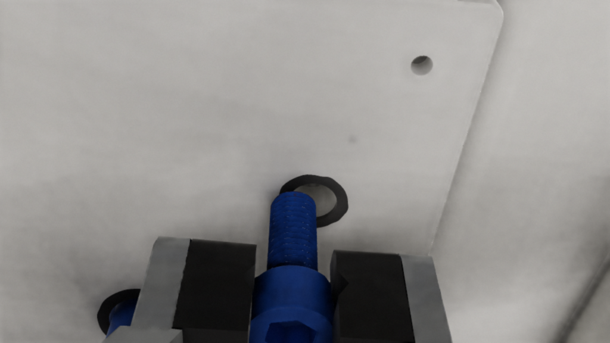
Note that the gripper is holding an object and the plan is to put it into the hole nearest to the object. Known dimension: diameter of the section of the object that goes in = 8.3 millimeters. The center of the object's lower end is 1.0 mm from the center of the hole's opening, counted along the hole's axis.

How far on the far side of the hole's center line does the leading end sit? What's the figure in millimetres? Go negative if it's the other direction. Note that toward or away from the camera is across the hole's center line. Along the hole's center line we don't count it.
+0.1
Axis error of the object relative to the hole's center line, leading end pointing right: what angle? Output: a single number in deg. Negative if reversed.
0
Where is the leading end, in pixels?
[293, 206]
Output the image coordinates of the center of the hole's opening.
[312, 202]
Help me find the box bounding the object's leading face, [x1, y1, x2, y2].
[270, 188, 316, 223]
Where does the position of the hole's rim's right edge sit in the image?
[337, 202]
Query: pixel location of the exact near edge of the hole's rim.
[312, 183]
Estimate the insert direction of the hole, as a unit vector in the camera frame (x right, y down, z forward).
[0.00, -0.60, 0.80]
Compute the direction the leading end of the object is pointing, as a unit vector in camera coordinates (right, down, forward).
[0.00, -0.60, 0.80]
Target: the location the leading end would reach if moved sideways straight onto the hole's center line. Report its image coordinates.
[312, 206]
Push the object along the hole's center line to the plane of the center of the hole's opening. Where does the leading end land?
[293, 203]
